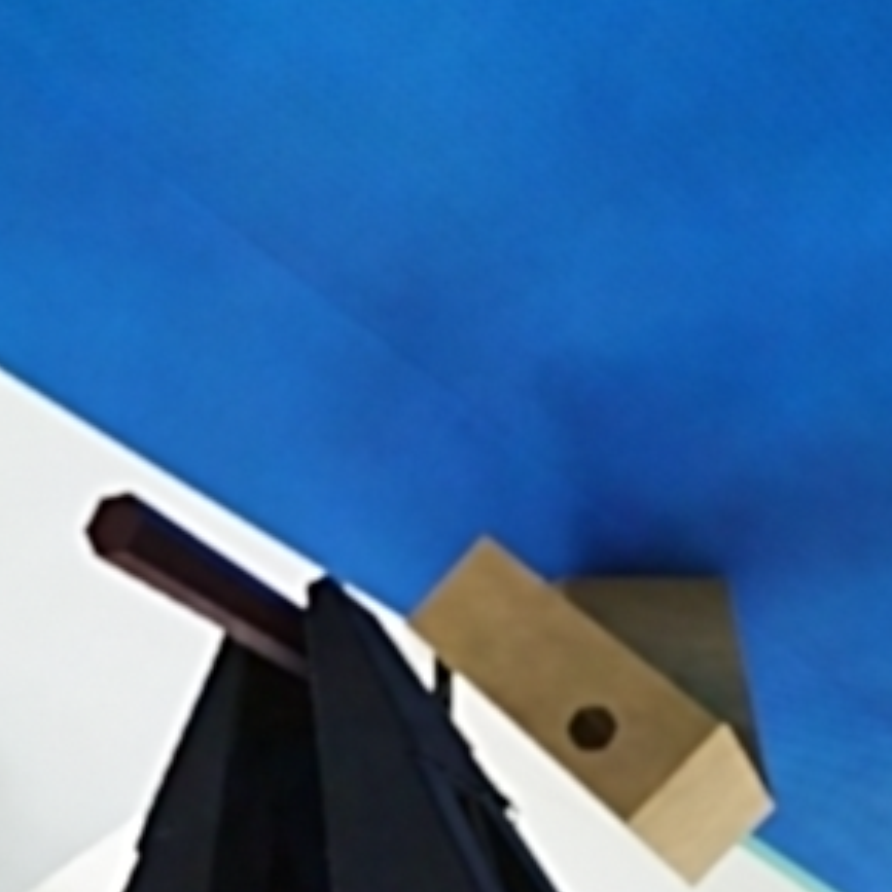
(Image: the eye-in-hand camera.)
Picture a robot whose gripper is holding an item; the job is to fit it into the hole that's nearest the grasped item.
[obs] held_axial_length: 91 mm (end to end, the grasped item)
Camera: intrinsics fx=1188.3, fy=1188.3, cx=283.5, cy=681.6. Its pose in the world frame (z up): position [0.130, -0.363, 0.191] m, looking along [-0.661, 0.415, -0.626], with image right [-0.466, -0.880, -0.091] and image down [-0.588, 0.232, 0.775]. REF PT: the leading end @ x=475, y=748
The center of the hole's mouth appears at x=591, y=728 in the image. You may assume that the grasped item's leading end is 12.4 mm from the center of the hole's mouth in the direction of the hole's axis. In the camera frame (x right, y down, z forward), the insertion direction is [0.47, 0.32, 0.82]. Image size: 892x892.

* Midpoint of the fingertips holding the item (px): x=320, y=634
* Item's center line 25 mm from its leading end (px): x=408, y=707
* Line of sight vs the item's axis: 25°
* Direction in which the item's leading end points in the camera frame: [0.50, 0.27, 0.82]
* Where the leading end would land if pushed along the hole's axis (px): x=500, y=769

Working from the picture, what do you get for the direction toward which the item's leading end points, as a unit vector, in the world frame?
[-0.94, -0.03, -0.35]

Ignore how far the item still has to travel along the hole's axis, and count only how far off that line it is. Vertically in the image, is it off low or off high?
Low

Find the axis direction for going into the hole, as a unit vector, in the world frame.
[-0.95, 0.00, -0.31]

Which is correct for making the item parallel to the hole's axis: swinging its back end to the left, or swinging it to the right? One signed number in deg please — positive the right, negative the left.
+2

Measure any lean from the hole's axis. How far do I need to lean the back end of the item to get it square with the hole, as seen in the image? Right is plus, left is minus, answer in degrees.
2°

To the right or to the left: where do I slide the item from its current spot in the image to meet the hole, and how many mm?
To the right, 15 mm

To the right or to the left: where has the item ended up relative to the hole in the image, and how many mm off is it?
To the left, 15 mm

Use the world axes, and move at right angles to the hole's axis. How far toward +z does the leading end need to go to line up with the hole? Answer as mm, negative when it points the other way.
-3

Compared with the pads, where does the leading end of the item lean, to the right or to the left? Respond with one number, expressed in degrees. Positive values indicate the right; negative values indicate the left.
0

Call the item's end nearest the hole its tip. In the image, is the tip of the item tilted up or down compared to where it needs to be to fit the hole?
up

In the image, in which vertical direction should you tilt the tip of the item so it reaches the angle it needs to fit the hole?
Down
